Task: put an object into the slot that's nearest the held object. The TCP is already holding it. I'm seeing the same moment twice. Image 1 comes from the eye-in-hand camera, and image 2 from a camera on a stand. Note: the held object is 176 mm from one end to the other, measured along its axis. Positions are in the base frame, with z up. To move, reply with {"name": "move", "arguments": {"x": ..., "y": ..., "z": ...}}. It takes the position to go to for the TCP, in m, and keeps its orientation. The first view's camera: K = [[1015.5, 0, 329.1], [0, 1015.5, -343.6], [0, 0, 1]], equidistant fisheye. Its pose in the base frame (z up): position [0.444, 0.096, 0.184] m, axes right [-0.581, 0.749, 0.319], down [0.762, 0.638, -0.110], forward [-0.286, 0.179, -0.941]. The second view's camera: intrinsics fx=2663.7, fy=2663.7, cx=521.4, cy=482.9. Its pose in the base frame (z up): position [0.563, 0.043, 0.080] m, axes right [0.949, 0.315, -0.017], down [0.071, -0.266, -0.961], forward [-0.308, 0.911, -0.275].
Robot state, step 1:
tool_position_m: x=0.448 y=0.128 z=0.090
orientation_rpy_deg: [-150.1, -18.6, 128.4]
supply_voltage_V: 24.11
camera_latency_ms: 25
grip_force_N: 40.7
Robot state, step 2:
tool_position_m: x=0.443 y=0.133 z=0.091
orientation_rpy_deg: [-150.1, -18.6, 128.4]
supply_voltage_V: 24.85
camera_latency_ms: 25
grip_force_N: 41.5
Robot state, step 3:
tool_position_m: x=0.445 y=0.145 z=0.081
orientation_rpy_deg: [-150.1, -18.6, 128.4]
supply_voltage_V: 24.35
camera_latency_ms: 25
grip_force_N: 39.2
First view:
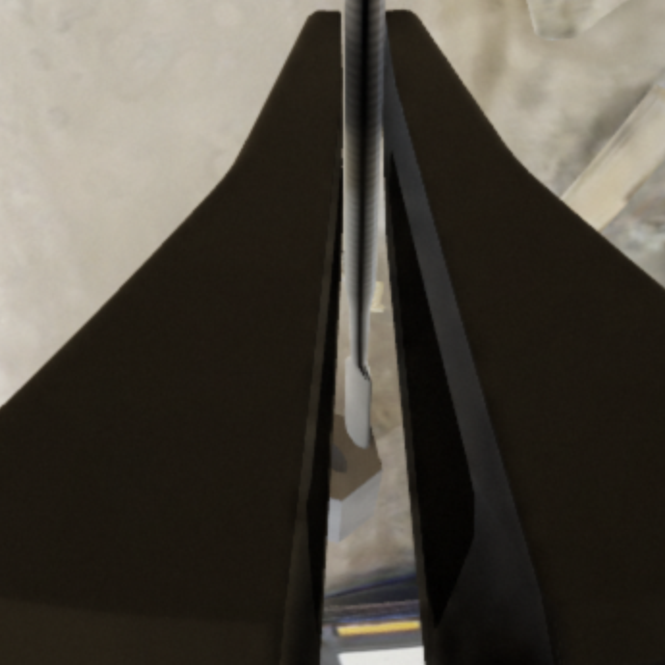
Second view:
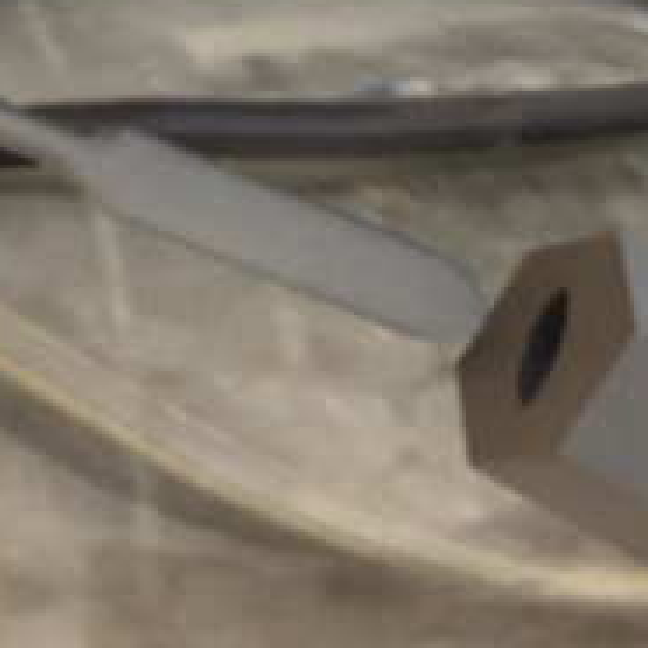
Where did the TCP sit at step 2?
x=0.443 y=0.133 z=0.091
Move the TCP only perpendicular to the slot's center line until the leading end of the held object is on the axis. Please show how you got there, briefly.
Now at x=0.445 y=0.145 z=0.081
Move by x=0.004 y=-0.003 z=0.000
x: 0.445 + 0.004 = 0.449
y: 0.145 - 0.003 = 0.142
z: 0.081 + 0.000 = 0.081
So: {"name": "move", "arguments": {"x": 0.449, "y": 0.142, "z": 0.081}}
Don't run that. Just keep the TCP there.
{"name": "move", "arguments": {"x": 0.445, "y": 0.145, "z": 0.081}}
